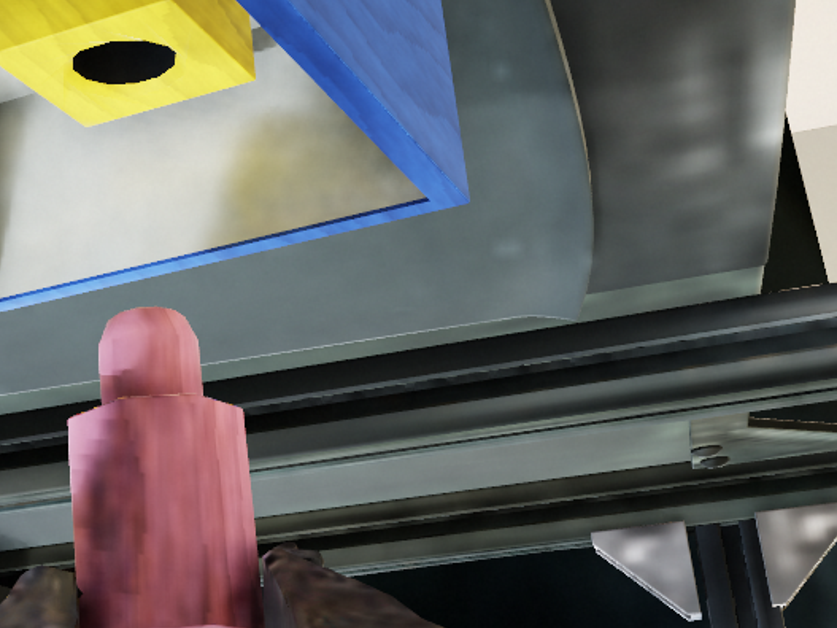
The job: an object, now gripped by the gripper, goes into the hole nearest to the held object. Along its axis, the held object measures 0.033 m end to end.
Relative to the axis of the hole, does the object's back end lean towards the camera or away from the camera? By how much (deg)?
5° towards
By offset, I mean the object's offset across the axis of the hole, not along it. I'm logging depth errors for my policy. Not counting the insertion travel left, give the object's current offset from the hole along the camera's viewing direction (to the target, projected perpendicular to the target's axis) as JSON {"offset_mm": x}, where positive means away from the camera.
{"offset_mm": -2}
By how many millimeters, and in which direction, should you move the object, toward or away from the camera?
2 mm away from the camera
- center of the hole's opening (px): (124, 69)
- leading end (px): (145, 320)
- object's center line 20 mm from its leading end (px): (161, 511)
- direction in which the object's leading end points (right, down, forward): [-0.08, -0.92, 0.39]
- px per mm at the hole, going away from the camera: 4.2
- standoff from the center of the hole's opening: 2.9 cm
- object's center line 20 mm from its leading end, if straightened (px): (160, 515)
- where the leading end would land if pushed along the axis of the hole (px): (126, 62)
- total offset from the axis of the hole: 0.2 cm
